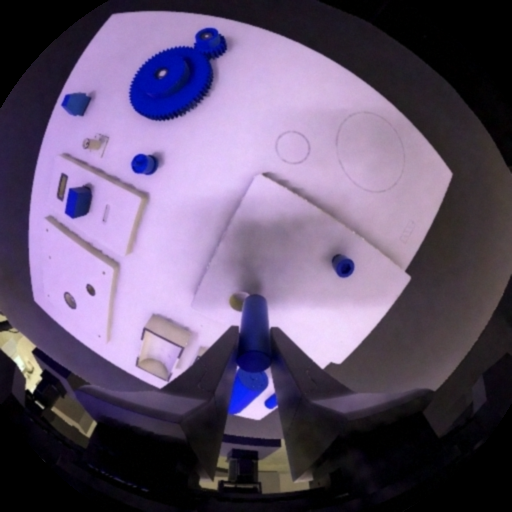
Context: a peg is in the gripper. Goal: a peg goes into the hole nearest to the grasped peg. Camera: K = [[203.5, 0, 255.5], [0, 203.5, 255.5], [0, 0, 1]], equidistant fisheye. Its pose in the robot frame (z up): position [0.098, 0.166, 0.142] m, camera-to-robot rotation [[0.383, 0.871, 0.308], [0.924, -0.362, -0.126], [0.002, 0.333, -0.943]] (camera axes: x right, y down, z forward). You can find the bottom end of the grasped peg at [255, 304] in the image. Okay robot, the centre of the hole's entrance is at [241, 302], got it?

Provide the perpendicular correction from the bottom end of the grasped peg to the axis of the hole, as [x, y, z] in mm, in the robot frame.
[0.6, -11.2, 0.0]

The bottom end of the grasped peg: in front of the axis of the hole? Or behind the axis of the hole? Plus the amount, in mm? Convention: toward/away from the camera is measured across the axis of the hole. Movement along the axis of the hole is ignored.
6 mm in front

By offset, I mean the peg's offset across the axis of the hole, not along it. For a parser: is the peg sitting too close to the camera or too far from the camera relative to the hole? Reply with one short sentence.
It is too close to the camera.

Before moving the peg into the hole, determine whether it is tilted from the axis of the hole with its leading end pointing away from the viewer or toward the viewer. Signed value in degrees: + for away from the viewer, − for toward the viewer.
0

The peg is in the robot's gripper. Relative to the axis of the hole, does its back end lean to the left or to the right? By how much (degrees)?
1 deg left

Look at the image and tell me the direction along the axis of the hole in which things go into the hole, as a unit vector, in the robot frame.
[0.00, 0.00, -1.00]

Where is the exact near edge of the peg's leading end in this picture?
[256, 293]

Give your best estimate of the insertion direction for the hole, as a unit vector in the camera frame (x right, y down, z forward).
[0.00, -0.33, 0.94]

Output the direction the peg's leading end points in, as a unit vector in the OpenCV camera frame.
[0.01, -0.33, 0.94]

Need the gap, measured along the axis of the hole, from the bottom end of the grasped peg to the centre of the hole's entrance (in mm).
10

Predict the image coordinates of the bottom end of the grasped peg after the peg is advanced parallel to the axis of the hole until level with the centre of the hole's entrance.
[255, 296]

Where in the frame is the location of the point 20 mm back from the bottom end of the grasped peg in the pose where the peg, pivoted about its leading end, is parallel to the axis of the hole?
[255, 323]

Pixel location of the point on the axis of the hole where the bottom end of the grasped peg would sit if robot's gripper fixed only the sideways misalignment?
[240, 310]
